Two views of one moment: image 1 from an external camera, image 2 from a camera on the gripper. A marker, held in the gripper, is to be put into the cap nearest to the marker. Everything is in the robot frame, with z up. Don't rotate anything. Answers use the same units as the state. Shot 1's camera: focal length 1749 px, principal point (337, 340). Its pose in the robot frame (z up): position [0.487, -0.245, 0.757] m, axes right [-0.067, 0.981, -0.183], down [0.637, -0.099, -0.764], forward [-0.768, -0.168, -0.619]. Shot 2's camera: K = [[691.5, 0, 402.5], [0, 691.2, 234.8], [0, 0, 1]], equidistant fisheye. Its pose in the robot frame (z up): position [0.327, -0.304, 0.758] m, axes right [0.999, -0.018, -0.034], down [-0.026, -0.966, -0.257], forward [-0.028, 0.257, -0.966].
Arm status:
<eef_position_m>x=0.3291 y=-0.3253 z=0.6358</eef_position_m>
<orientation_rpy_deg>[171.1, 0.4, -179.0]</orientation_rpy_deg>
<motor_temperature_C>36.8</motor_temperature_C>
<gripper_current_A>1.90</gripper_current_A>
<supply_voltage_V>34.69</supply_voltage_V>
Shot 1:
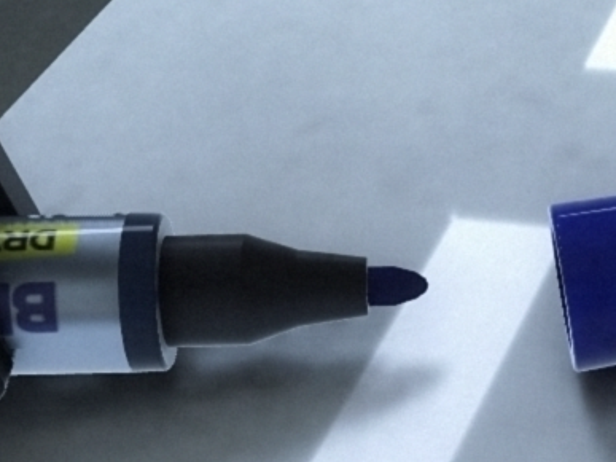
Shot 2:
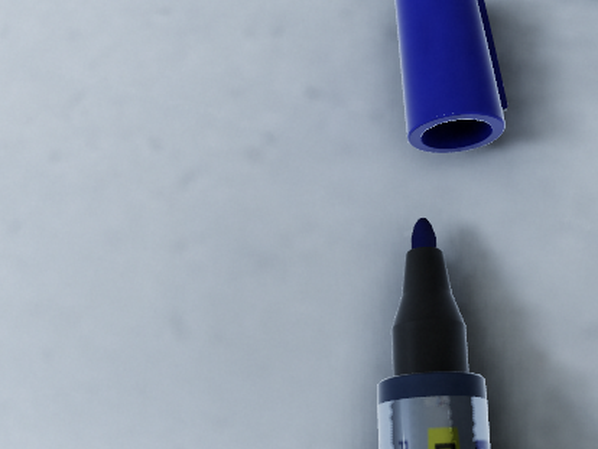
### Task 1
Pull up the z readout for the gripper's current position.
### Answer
0.6358 m
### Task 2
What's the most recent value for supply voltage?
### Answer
34.69 V
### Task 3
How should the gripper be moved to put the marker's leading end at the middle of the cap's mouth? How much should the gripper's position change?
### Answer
x=0.0069 y=0.0153 z=0.0029
